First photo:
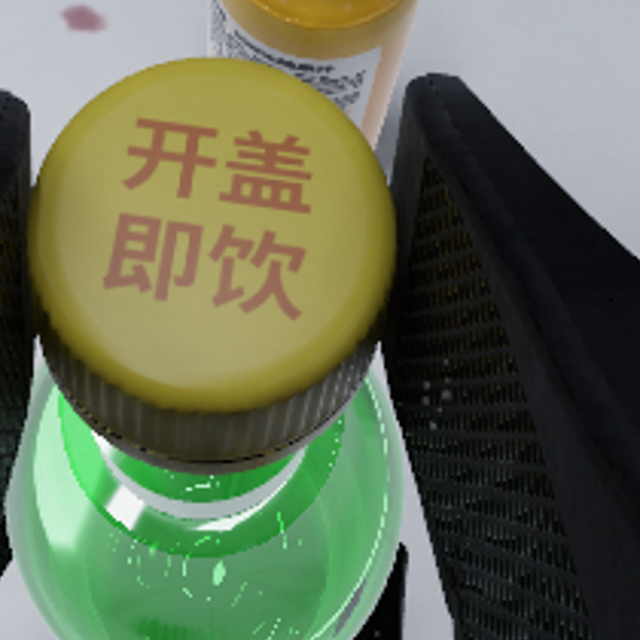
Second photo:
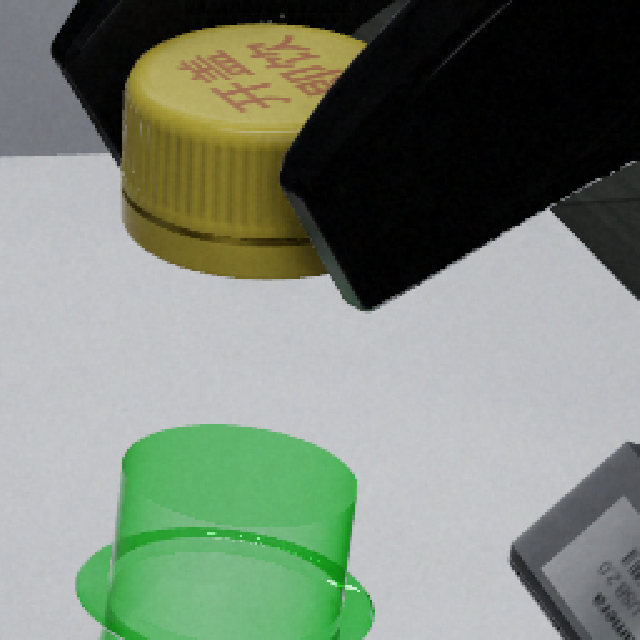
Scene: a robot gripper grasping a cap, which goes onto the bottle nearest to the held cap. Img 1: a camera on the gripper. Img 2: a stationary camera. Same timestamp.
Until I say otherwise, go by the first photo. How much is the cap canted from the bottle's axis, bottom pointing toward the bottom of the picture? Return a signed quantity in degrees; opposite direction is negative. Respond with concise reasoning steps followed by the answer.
Bottom at [208, 290]
10 mm back along its center line: [210, 246]
If it were straight, that would be at [209, 259]
The difference has a component of 13.6 px toward the top of the picture
At about 12.18 px/mm, that's 13.6 / 12.18 = 1.1 mm
Its upper end leans asin(1.1 / 10) = 6° that way, so its bottom points toward the bottom of the picture
Final answer: +6
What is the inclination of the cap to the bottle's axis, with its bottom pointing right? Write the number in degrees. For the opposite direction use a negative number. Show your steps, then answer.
Bottom at [208, 290]
10 mm back along its center line: [210, 246]
If it were straight, that would be at [209, 259]
The difference has a component of 1.6 px right
At about 12.05 px/mm, that's 1.6 / 12.05 = 0.1 mm
Its upper end leans asin(0.1 / 10) = 1° that way, so its bottom points left
Final answer: -1
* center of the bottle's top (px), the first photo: [200, 367]
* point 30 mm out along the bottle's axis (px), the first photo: [201, 296]
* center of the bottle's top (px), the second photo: [240, 474]
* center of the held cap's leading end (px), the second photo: [264, 217]
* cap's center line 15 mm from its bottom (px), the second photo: [265, 89]
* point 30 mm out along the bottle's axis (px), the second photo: [270, 221]
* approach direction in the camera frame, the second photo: [-0.11, 0.91, 0.39]
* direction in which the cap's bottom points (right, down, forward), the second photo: [-0.01, 0.90, 0.44]
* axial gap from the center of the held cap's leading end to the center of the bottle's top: 30.2 mm
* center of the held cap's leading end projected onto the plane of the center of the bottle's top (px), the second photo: [233, 472]
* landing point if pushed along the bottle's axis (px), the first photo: [207, 363]
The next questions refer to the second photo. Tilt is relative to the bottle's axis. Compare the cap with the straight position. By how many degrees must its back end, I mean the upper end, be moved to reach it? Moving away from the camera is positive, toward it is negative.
+4°
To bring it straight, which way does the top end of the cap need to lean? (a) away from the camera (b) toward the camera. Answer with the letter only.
a
